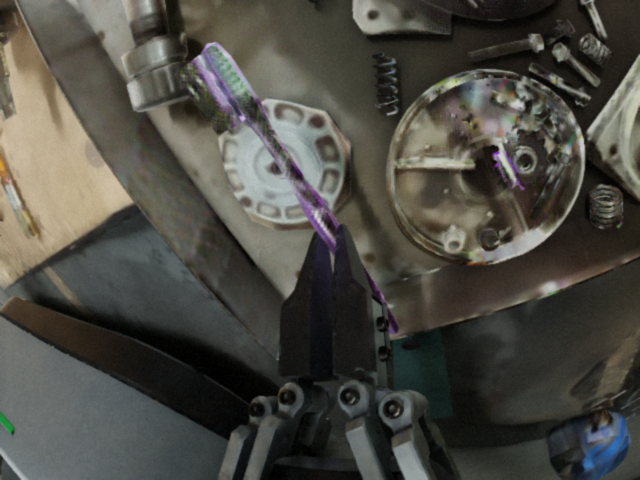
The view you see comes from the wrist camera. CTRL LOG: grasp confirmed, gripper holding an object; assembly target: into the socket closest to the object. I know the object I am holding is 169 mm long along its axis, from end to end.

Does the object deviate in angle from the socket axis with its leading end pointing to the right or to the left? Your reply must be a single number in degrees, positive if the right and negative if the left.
6.9
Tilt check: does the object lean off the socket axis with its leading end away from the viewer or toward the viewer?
away
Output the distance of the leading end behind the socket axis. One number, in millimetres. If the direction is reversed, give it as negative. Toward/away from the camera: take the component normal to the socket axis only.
1
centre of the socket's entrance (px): x=410, y=345
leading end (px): x=394, y=332
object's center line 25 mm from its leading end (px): x=380, y=310
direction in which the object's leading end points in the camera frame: [0.47, 0.68, 0.56]
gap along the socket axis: 15 mm
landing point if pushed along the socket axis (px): x=399, y=347
